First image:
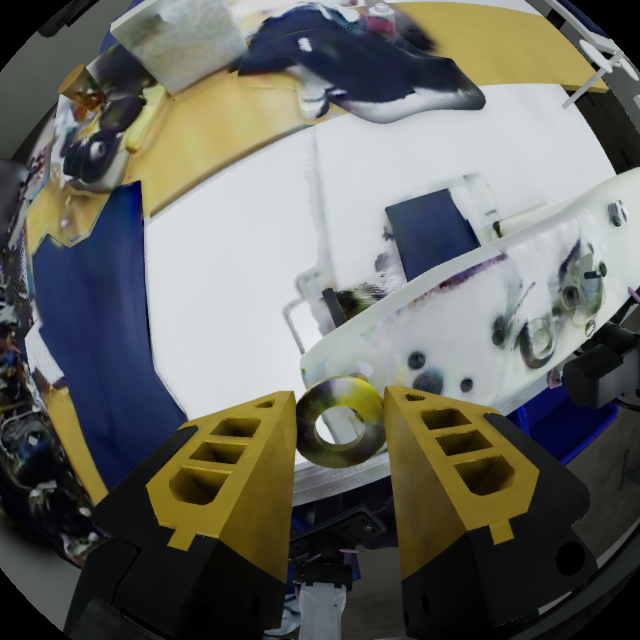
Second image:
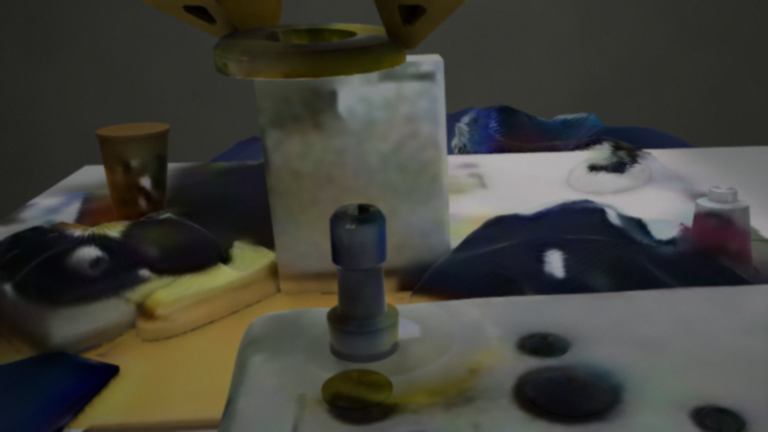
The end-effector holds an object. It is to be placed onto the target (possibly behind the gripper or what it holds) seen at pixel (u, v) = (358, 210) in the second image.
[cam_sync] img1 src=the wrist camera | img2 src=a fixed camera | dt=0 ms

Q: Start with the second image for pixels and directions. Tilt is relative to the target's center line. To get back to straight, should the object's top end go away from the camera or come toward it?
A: Away

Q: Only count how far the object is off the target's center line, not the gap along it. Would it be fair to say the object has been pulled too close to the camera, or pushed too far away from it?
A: pushed

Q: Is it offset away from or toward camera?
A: Away

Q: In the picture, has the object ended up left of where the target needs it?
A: Yes

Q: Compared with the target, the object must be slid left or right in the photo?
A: Right

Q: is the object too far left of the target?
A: yes
